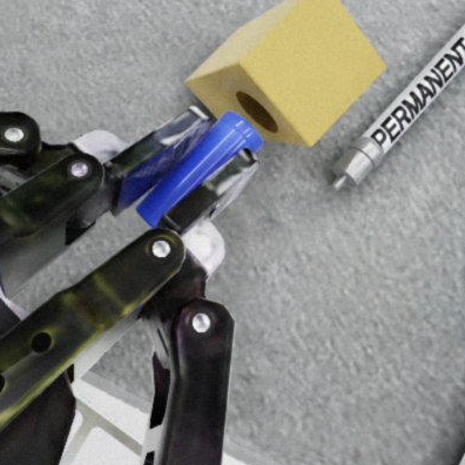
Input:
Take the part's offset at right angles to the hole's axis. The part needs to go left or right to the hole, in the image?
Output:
Left

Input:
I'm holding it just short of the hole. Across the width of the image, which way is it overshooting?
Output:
To the right.

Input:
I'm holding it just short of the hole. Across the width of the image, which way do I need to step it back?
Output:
To the left.
